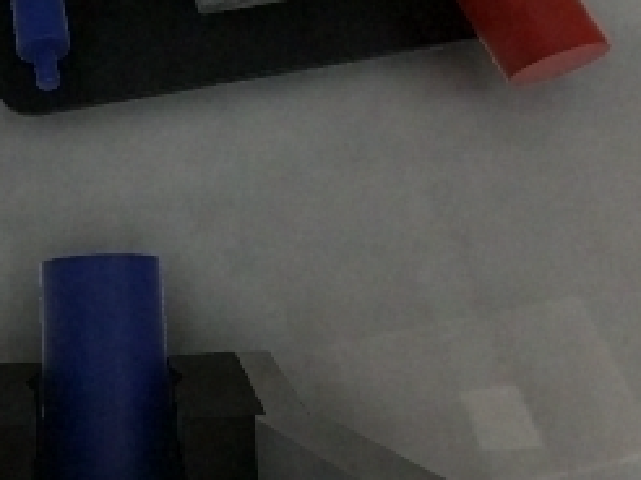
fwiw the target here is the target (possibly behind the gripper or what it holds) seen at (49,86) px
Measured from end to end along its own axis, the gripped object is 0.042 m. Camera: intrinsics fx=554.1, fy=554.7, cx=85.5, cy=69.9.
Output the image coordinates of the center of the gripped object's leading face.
(100, 262)
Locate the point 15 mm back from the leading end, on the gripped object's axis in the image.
(105, 370)
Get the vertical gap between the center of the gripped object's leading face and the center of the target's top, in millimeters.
35.4 mm
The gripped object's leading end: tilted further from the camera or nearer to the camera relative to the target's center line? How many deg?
nearer, 1.1°
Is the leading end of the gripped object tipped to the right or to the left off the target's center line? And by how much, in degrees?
right, 7.3°
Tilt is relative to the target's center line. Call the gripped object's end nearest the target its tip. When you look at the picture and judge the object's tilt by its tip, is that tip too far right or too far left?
The tip is too far right.
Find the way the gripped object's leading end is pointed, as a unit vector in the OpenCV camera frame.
[-0.04, -0.90, 0.44]
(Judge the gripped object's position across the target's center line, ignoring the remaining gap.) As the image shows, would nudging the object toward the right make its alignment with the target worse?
Yes
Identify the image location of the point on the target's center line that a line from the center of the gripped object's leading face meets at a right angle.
(77, 273)
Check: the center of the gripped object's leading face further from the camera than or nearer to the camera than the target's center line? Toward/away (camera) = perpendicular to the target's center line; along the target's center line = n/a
nearer
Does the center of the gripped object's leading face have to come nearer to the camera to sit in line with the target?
no
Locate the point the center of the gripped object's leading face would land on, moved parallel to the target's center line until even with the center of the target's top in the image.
(66, 66)
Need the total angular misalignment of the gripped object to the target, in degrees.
7.4°
